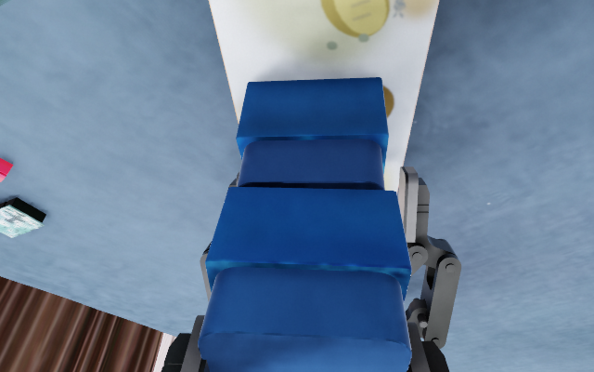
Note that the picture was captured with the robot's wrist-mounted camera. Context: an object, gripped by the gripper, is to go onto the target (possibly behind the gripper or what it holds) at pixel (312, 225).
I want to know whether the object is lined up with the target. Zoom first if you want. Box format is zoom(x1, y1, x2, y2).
zoom(150, 32, 490, 372)
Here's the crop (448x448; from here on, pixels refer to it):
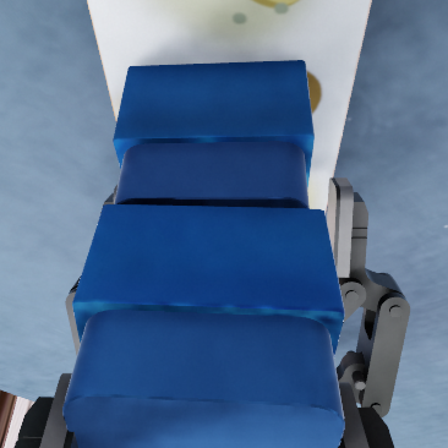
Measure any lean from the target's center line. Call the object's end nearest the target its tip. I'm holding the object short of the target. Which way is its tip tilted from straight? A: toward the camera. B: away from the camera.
B
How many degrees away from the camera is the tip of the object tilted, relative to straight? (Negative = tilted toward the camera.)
13.4°
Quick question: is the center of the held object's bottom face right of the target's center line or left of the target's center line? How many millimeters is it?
Left, 0.2 mm
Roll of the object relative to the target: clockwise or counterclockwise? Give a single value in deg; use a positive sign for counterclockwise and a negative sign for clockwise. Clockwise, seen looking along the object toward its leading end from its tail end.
-3.4
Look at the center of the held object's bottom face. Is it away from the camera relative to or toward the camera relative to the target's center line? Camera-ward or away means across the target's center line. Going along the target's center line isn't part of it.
Away
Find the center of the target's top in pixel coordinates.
(213, 255)
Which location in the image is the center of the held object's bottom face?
(211, 284)
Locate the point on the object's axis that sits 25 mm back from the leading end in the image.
(208, 349)
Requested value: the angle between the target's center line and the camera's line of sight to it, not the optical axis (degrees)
56.9 degrees
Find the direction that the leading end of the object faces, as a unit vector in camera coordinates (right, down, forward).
[0.06, -0.61, 0.79]
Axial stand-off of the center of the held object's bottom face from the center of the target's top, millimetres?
10.0 mm
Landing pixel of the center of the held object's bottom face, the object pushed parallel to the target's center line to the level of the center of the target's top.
(213, 258)
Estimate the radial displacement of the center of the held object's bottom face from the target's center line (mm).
2.1 mm
